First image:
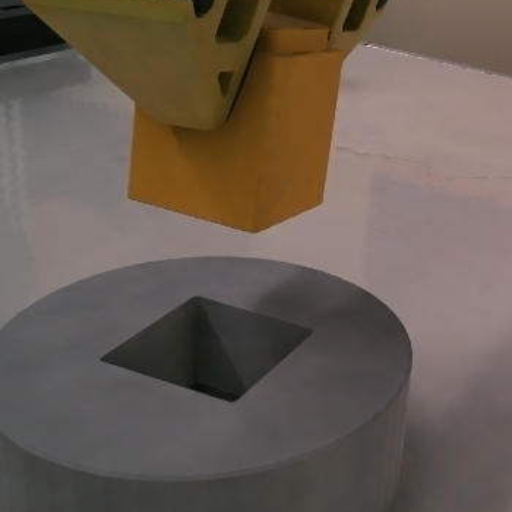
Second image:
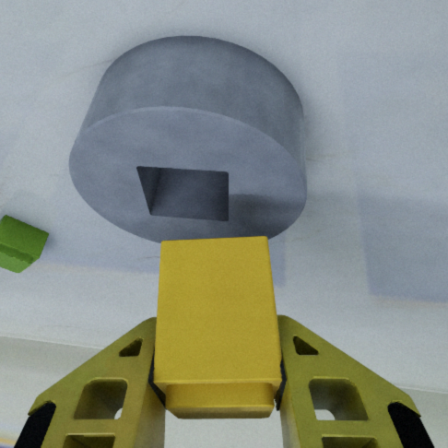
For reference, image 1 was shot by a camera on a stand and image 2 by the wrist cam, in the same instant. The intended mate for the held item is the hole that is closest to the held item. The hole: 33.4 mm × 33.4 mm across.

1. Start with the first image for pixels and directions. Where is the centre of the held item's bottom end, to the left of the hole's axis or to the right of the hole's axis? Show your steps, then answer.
Leading end at (230, 200), hole at (213, 344)
Gap along the axis ≈ 29.1 mm
Pushed straight in, it lands at (228, 308)
Its miss has a component of 15.2 px to the right
Scale that way ≈ 4.51 px/mm
Offset = 15.2 / 4.51 = 3.4 mm
Final answer: Right
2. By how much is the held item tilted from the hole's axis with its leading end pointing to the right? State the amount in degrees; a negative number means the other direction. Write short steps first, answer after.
Leading end at (230, 200)
20 mm back along its center line: (239, 117)
If it were straight, that would be at (231, 119)
The difference has a component of 8.2 px to the right
At about 4.72 px/mm, that's 8.2 / 4.72 = 1.7 mm
Its back end leans asin(1.7 / 20) = 5° that way, so its leading end points to the left
Final answer: -5
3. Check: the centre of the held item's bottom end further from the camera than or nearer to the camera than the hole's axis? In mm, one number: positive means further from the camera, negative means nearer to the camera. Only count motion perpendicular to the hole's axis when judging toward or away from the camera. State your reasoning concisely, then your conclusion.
The first image: leading end at (230, 200), hole at (213, 344)
The second image: leading end at (216, 260), hole at (185, 195)
Let g be the gap along the axis, d the offset away from the first image's camera, and s the offset to the right in the first image
s ≈ 3.4 mm
In the first image it looks 33.1 mm out along the axis: 0.84 g + 0.53 d = 33.1
In the second image it looks 19.1 mm out along the axis: 0.83 g - 0.4 d + 0.39 s = 19.1
Solving: g = 29.2 mm, d = 16.2 mm
Final answer: 16.2
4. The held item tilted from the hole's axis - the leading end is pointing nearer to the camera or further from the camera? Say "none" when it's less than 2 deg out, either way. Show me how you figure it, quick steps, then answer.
If it were straight, the held item would be seen about 66° from end-on
It's seen about 72° from end-on
Its back end leans 72 - 66 = 6° further from the camera, so its leading end points nearer to the camera
Final answer: Nearer
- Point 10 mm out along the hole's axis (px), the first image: (213, 306)
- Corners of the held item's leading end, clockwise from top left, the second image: (160, 240), (267, 235), (263, 277), (175, 281)
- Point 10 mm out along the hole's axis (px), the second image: (181, 217)
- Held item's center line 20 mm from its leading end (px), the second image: (218, 322)
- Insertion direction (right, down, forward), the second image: [0.13, -0.80, 0.59]
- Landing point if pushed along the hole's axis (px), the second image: (224, 188)
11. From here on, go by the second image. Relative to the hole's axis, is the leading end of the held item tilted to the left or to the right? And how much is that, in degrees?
8 deg left
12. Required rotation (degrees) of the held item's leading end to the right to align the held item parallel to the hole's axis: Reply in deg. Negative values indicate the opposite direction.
8
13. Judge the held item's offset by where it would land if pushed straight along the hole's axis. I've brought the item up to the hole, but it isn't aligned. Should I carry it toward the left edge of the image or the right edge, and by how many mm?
The left edge, 14.2 mm
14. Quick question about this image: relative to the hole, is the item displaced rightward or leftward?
It's displaced rightward.
